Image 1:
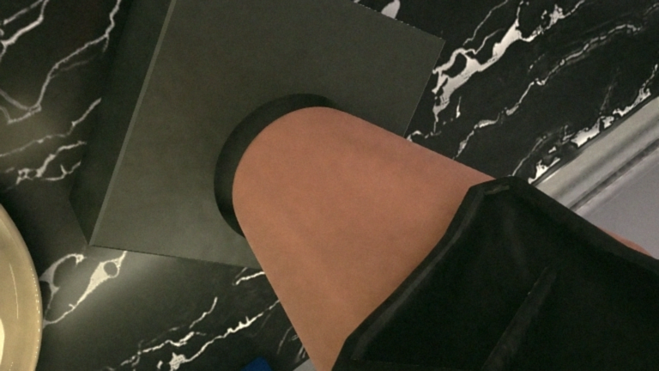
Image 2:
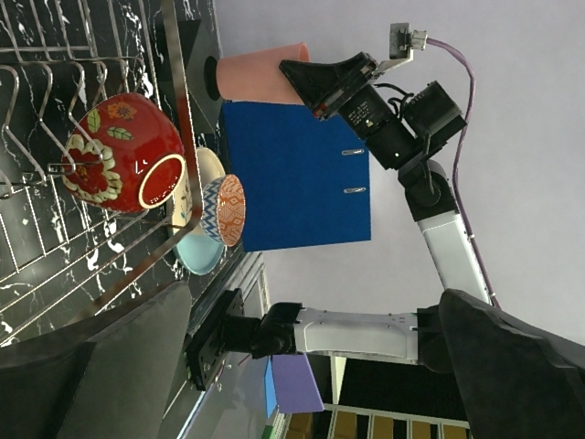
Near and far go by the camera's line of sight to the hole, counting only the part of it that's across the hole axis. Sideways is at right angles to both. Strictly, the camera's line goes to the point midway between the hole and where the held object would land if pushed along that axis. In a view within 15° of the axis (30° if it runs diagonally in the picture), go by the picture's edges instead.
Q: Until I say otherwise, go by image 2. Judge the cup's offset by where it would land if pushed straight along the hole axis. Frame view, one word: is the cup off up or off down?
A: down

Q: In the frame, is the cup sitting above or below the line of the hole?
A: Below

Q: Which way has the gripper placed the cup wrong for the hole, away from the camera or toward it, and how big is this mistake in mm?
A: Toward the camera, 6.8 mm.

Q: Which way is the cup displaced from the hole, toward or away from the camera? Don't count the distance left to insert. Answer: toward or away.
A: toward
